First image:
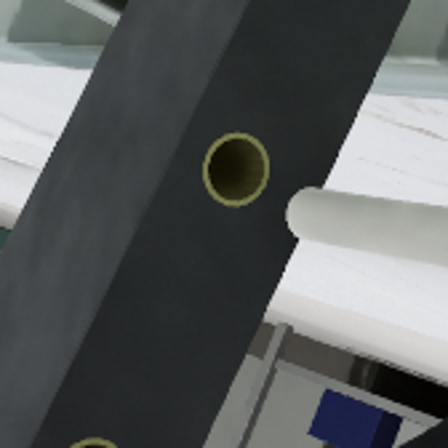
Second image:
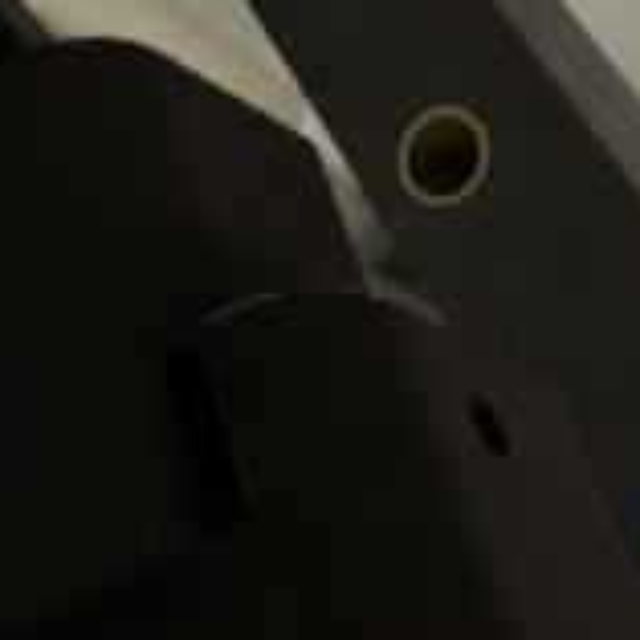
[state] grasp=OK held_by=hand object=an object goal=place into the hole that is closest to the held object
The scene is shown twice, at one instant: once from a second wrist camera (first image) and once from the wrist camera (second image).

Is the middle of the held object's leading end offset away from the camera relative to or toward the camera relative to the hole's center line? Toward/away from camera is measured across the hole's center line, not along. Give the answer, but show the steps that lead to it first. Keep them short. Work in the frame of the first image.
The first image: leading end at (307, 213), hole at (236, 169)
The second image: leading end at (280, 117), hole at (442, 155)
Let g be the gap along the axis, d the offset away from the first image's camera, and s the offset downward in the first image
s ≈ 4.1 mm
In the first image it looks 10.2 mm out along the axis: 0.48 g + 0.88 d - 0.02 s = 10.2
In the second image it looks 15.5 mm out along the axis: 0.59 g - 0.07 d - 0.81 s = 15.5
Solving: g = 31.3 mm, d = -5.4 mm
=> toward
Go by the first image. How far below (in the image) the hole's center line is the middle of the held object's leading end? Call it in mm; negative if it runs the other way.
4.1
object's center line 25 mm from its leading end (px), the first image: (418, 231)
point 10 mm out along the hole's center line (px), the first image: (269, 175)
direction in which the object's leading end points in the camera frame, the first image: [-0.66, -0.09, 0.75]
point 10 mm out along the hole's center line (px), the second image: (395, 124)
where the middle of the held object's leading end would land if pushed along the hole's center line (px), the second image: (439, 217)
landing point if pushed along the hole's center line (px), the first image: (198, 189)
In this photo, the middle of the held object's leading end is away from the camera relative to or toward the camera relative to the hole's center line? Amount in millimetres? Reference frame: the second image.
toward, 3.5 mm
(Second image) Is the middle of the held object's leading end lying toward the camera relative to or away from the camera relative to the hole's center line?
toward
